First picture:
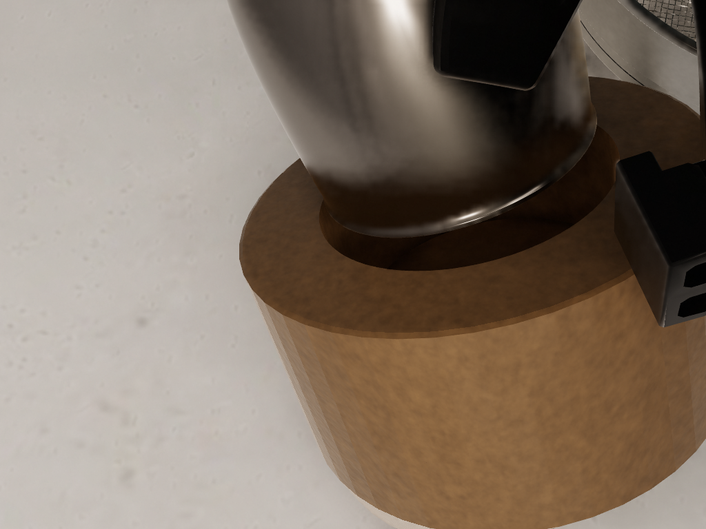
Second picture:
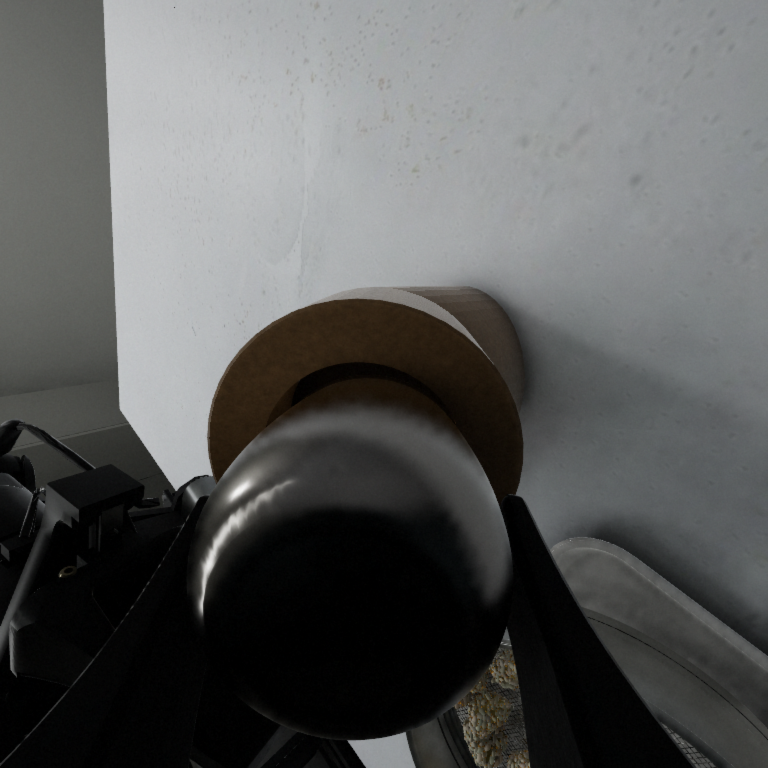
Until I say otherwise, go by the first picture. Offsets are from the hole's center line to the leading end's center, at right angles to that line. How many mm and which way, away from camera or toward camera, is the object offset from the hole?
4 mm away from the camera.
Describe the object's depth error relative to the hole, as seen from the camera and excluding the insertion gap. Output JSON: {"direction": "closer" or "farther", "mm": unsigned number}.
{"direction": "farther", "mm": 4}
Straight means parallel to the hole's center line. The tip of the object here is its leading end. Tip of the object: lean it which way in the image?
Left
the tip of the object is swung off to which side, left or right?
right
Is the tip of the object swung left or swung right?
It's swung right.
